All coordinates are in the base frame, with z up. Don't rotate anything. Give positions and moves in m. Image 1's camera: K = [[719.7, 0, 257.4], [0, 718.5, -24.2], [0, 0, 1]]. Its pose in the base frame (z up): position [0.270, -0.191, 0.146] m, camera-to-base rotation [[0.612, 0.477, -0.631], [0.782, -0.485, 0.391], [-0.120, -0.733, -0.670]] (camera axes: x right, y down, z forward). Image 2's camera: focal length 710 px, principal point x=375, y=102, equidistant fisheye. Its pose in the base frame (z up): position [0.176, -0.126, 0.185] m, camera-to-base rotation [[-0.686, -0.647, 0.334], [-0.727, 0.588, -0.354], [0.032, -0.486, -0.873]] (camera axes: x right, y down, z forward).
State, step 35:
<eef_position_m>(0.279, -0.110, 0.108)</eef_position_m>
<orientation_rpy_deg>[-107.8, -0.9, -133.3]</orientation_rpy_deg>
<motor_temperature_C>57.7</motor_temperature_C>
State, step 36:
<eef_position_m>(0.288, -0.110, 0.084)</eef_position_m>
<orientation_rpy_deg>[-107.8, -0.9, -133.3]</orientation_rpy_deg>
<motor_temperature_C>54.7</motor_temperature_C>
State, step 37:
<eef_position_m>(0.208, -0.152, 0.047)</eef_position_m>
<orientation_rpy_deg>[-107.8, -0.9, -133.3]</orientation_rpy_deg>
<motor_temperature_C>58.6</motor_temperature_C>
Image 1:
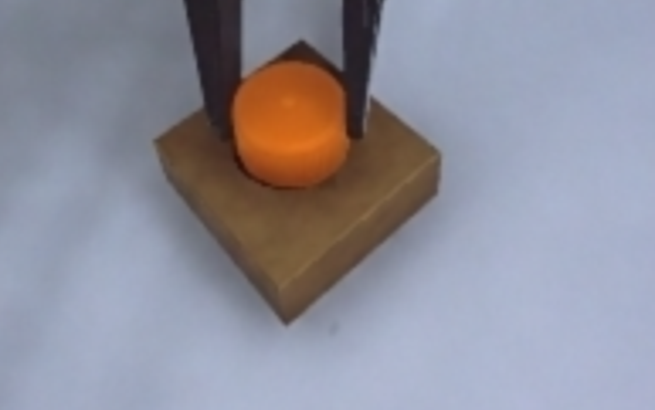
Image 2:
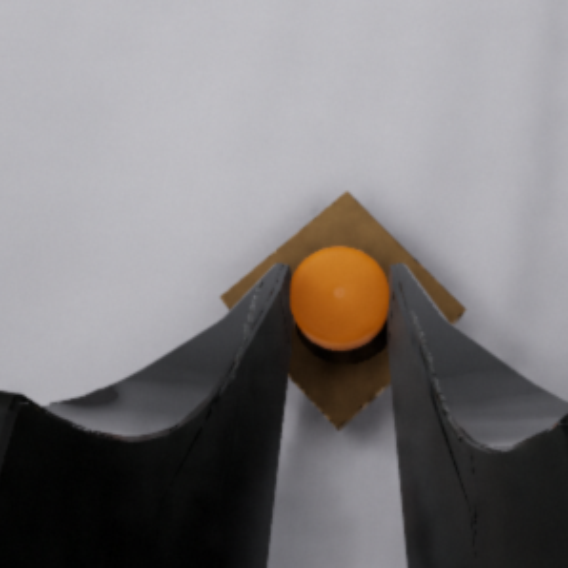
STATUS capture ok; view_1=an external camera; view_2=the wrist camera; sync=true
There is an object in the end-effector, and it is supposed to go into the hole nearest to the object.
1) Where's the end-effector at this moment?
(0.208, -0.152, 0.047)
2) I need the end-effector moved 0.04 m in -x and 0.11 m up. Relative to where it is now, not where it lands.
(-0.040, 0.000, 0.110)
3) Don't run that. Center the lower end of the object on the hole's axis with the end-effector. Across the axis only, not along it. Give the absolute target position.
(0.206, -0.151, 0.047)
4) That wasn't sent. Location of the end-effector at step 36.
(0.288, -0.110, 0.084)
